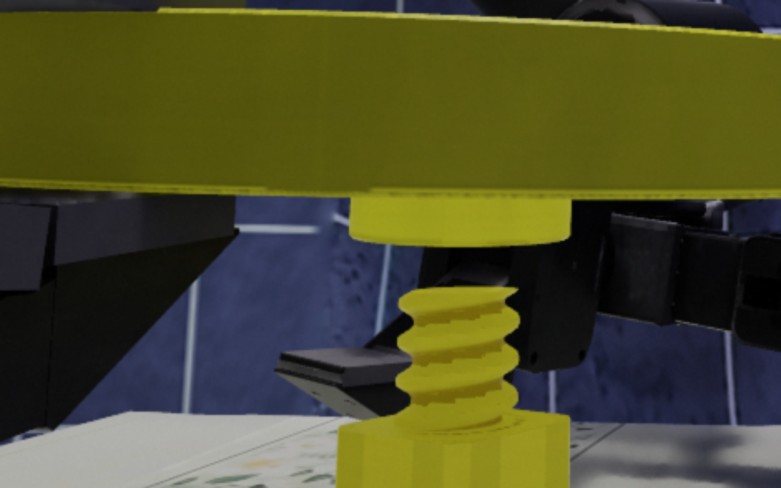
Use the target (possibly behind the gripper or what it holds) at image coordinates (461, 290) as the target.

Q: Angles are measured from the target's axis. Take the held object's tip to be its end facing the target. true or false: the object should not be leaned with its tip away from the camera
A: true
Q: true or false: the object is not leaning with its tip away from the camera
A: false
